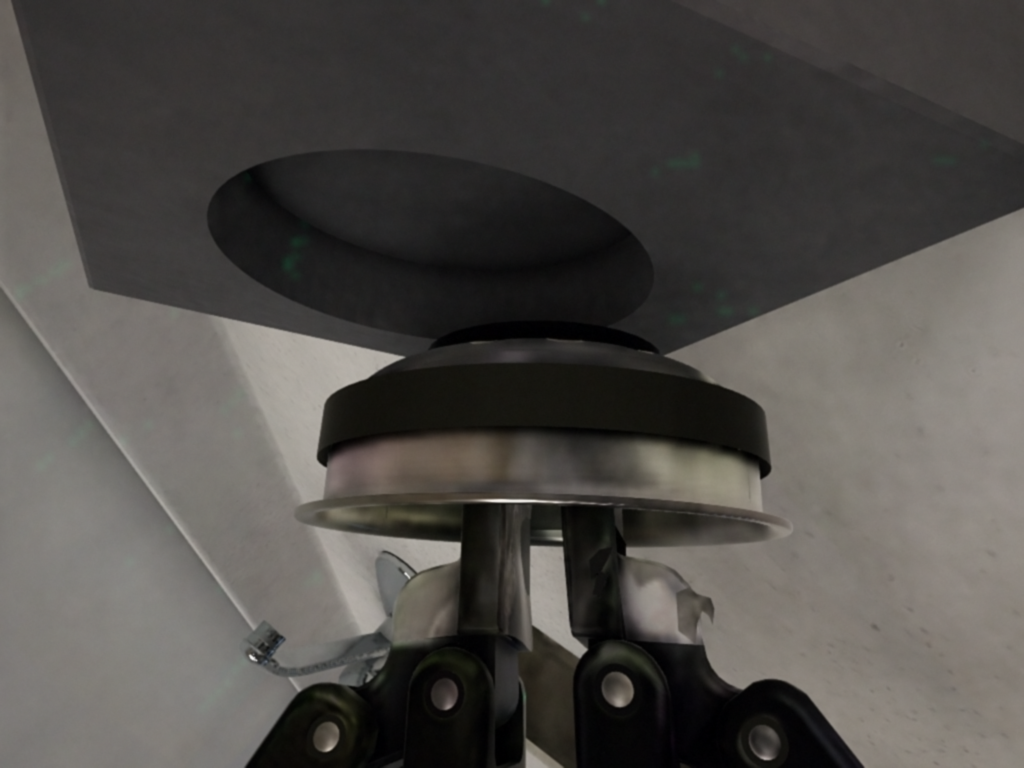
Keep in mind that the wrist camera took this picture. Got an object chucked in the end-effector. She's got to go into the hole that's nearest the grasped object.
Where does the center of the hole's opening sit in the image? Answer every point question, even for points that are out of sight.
(434, 271)
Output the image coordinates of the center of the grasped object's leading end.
(543, 360)
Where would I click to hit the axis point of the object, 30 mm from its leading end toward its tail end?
(539, 528)
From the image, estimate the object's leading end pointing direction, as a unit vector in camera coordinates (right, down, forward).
[0.03, -0.96, 0.27]
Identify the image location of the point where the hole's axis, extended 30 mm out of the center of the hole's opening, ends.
(413, 431)
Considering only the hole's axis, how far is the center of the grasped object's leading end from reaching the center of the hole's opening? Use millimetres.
14.0 mm
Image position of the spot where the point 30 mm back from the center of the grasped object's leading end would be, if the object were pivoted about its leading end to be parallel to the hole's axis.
(528, 527)
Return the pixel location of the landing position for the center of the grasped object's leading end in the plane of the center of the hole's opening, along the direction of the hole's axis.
(550, 288)
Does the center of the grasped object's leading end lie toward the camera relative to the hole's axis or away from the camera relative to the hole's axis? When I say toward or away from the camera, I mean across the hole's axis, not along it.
away
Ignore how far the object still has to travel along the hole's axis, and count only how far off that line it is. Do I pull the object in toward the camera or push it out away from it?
Pull it in toward the camera, 1.6 mm.
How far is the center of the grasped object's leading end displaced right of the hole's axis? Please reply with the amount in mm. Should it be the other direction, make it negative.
21.5
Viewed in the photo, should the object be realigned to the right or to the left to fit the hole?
Left
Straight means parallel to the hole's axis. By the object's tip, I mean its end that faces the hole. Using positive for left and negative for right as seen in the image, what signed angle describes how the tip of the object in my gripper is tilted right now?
3.8°
